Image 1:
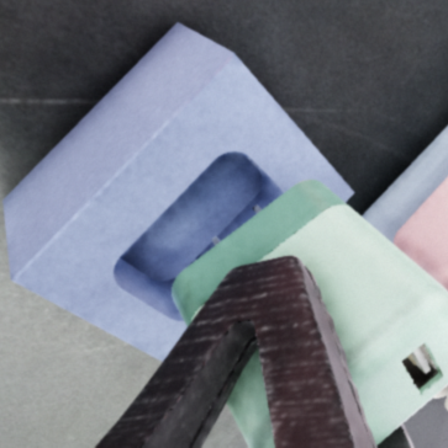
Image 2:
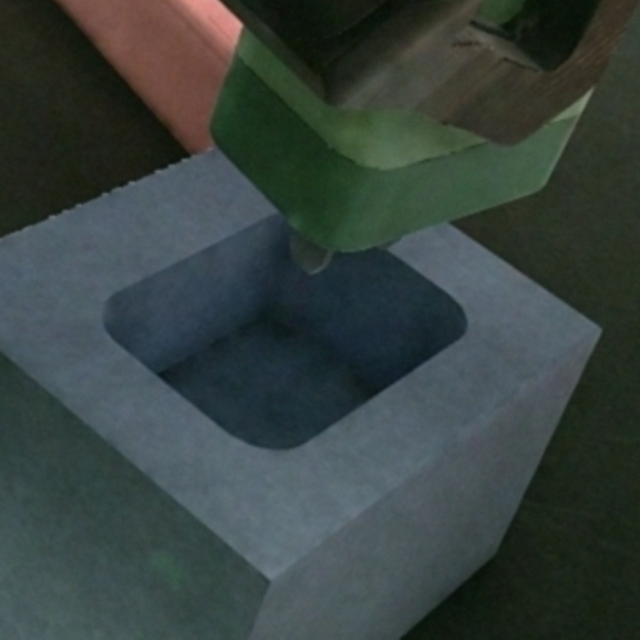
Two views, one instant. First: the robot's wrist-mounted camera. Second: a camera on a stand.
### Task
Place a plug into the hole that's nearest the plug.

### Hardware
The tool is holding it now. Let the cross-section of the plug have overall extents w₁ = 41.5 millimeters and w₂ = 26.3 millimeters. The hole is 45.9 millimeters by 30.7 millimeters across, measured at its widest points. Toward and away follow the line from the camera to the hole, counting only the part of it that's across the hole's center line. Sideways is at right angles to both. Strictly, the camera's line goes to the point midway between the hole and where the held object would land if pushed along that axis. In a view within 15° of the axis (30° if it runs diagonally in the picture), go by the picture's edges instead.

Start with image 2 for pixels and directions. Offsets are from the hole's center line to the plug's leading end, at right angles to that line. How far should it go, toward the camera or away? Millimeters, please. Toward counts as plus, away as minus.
+7.9 mm
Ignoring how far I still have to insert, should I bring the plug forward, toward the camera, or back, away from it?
I should bring it forward.
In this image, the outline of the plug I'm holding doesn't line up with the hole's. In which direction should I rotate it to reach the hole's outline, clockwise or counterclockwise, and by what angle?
Counterclockwise, 10°.
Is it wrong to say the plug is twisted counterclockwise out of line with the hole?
Yes
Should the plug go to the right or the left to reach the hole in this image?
The left
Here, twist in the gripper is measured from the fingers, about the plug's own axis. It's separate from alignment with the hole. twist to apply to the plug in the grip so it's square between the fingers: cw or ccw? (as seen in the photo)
ccw
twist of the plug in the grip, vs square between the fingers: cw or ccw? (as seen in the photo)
cw
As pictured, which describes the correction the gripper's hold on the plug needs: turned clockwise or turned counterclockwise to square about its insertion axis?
It needs to be turned counterclockwise.
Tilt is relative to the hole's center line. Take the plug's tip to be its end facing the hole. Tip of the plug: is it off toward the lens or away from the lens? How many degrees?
Away from the lens, 3°
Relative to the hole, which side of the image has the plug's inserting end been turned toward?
Left
